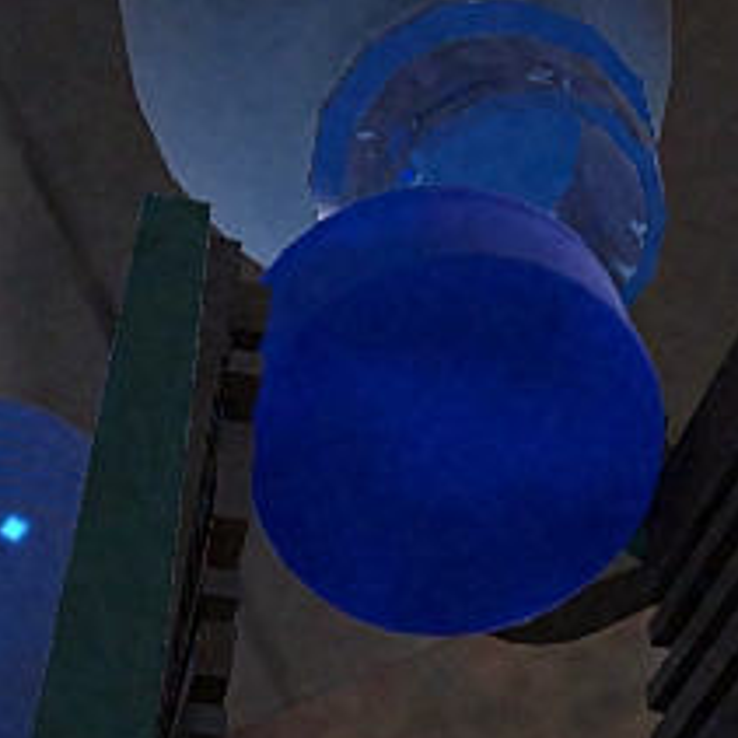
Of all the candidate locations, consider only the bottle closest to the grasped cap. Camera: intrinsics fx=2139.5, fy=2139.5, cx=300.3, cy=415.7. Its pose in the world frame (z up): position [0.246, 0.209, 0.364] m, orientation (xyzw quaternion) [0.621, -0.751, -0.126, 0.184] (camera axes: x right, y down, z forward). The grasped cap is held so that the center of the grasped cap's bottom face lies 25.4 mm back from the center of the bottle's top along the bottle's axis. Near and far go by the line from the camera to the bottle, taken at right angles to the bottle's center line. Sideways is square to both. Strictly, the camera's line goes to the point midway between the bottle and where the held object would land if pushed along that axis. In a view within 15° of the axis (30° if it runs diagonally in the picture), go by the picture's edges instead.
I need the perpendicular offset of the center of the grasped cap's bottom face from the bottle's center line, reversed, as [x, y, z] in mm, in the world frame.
[-0.7, -12.5, 0.0]
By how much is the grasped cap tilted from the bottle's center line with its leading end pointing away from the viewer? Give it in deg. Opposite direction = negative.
-1
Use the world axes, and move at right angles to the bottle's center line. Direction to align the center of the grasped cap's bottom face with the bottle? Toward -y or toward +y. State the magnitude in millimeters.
-y, 13 mm
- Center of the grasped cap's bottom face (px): (428, 377)
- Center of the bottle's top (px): (524, 231)
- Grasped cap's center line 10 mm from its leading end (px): (452, 439)
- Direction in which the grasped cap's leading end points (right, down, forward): [-0.11, -0.44, 0.89]
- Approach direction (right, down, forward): [-0.12, -0.42, 0.90]
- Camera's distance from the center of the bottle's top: 17.8 cm
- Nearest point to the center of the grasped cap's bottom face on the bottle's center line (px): (600, 351)
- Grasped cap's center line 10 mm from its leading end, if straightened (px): (454, 436)
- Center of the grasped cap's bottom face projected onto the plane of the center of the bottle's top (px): (374, 253)
